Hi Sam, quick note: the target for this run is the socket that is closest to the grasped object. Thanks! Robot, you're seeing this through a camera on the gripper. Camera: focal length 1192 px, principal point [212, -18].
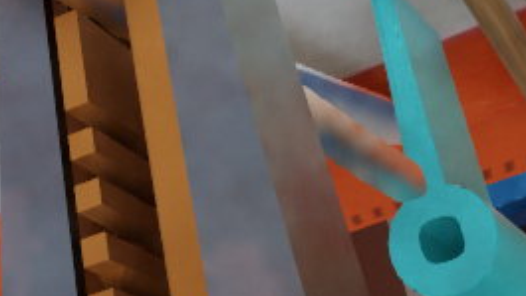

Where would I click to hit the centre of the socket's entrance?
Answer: [441, 239]
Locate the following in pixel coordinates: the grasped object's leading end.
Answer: [409, 183]
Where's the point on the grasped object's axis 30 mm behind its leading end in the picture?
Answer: [348, 144]
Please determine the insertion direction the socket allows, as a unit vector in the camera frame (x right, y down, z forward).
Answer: [0.49, 0.39, 0.78]
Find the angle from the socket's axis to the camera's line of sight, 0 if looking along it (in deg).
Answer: 23°
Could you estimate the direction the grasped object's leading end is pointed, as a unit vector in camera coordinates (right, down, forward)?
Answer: [0.39, 0.31, 0.87]
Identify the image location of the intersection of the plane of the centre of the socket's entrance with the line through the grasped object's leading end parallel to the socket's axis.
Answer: [457, 219]
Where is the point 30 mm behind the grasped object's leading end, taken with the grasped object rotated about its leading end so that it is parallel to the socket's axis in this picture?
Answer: [324, 121]
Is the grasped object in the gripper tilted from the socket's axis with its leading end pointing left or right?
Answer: Left
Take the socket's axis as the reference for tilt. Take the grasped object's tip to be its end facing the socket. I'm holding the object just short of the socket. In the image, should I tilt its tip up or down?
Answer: Down
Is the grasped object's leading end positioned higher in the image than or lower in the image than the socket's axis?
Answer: Higher
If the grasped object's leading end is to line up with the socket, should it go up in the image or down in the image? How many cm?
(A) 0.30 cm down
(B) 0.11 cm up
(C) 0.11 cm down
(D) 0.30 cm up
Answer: A
